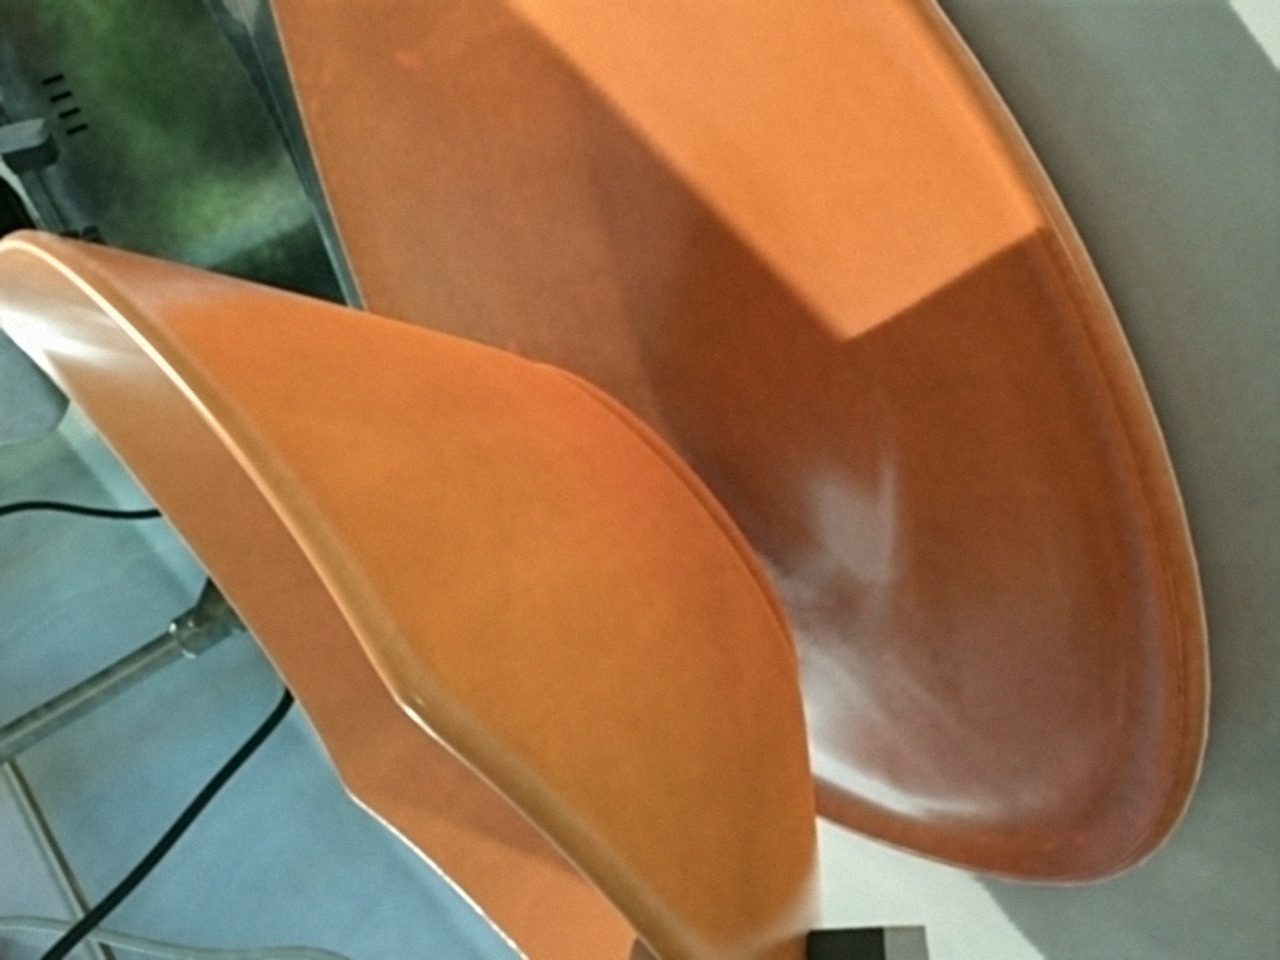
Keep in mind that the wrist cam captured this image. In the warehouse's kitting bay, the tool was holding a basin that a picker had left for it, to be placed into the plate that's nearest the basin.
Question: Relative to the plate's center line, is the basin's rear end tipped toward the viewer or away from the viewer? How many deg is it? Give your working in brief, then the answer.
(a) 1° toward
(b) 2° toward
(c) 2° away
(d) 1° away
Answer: Leading end at [635, 543]
50 mm back along its center line: [431, 717]
If it were straight, that would be at [420, 698]
The difference has a component of 1.9 px away from the viewer
At about 1.11 px/mm, that's 1.9 / 1.11 = 1.7 mm
Its rear end leans asin(1.7 / 50) = 2° that way, so its leading end points toward the viewer
=> c
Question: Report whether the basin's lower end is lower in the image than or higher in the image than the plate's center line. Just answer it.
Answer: lower
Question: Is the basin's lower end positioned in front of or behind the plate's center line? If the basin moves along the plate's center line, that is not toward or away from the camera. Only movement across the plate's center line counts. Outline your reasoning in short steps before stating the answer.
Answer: Leading end at [635, 543], plate at [601, 381]
Gap along the axis ≈ 16.8 mm
Pushed straight in, it lands at [697, 498]
Its miss has a component of 14.9 px toward the viewer
Scale that way ≈ 2.24 px/mm
Offset = 14.9 / 2.24 = 6.7 mm
=> in front
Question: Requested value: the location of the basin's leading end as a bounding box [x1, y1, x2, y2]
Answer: [493, 360, 800, 711]
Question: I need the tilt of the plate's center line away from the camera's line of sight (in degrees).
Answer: 64°
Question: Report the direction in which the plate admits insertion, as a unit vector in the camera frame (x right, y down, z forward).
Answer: [0.74, -0.51, 0.43]
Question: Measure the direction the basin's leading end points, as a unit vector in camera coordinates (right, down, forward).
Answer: [0.71, -0.58, 0.39]
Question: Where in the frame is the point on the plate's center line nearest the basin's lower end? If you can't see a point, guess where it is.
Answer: [537, 422]
